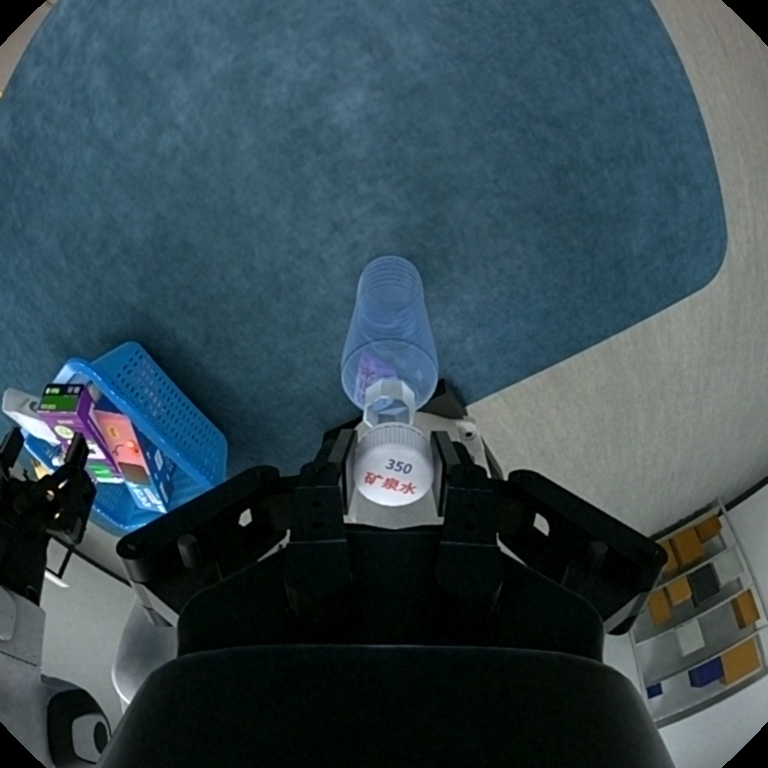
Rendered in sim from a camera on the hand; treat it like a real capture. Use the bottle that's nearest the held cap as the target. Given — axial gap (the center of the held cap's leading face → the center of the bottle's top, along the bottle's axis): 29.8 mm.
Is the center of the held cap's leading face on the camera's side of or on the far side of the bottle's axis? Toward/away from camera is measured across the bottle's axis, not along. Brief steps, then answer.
Leading end at [393, 453], bottle at [389, 415]
Gap along the axis ≈ 29.8 mm
Pushed straight on, it lands at [393, 408]
Its miss has a component of 7.6 px towards the camera
Scale that way ≈ 1.45 px/mm
Offset = 7.6 / 1.45 = 5.2 mm
Answer: camera's side
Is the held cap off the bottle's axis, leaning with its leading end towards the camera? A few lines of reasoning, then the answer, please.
Leading end at [393, 453]
10 mm back along its center line: [393, 467]
If it were straight, that would be at [393, 471]
The difference has a component of 3.5 px towards the camera
At about 1.45 px/mm, that's 3.5 / 1.45 = 2.4 mm
Its back end leans asin(2.4 / 10) = 14° that way, so its leading end points away from the camera
Answer: no
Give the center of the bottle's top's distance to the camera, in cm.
17.9 cm
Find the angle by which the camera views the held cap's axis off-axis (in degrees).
36 degrees
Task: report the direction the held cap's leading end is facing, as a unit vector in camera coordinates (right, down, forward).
[0.03, -0.42, 0.91]
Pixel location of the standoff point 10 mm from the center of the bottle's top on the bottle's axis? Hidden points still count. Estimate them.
[388, 429]
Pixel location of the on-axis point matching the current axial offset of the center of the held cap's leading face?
[388, 461]
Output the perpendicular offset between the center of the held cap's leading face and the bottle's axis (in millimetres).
5.7 mm
